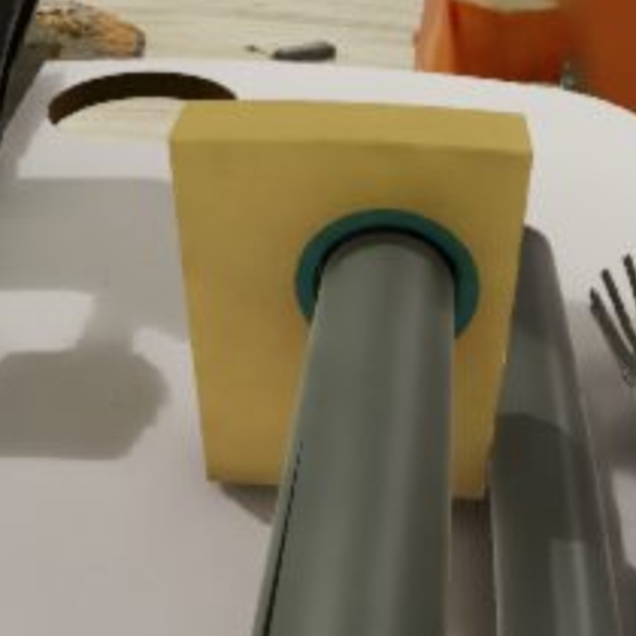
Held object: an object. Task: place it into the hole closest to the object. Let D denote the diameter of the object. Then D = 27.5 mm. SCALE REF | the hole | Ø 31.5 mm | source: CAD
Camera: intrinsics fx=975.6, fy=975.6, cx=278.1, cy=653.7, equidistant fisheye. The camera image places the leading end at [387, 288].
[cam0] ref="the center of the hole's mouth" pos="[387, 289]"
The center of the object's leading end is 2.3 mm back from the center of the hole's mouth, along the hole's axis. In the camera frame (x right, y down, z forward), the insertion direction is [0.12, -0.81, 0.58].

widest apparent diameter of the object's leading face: 132 px
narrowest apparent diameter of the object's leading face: 110 px
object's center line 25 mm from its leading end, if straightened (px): [382, 358]
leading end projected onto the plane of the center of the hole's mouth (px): [387, 282]
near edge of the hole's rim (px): [391, 225]
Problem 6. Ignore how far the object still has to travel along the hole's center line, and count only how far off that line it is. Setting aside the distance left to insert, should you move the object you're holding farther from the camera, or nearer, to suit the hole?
Farther
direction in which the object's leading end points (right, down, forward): [0.13, -0.79, 0.59]
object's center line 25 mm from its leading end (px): [380, 356]
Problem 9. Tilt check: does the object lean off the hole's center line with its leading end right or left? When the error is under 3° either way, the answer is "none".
none
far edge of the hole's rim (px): [383, 348]
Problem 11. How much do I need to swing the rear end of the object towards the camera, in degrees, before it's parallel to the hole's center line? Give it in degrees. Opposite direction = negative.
-1
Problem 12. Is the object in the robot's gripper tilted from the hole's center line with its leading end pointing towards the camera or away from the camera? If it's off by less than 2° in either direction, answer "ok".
ok
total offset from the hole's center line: 1.6 mm
